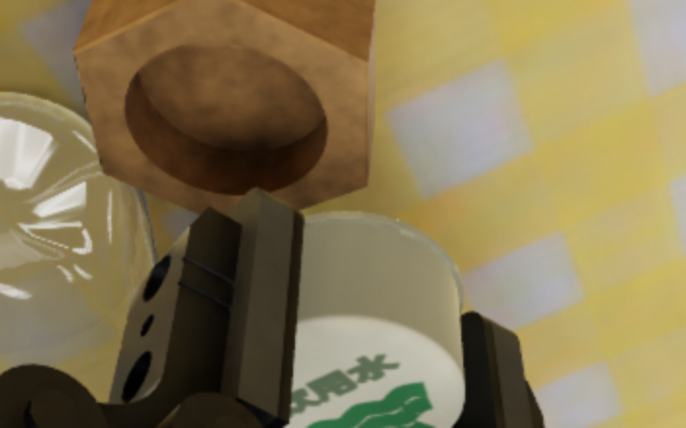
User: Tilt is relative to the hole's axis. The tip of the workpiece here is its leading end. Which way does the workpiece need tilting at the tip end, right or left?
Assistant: Right
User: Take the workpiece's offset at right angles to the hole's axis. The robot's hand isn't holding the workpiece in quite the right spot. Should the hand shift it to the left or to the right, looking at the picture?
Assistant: It should shift it to the left.
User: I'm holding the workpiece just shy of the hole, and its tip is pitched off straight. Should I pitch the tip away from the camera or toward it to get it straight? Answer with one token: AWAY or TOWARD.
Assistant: TOWARD
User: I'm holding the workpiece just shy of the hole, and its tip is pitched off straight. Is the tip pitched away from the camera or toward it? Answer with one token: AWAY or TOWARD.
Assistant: AWAY
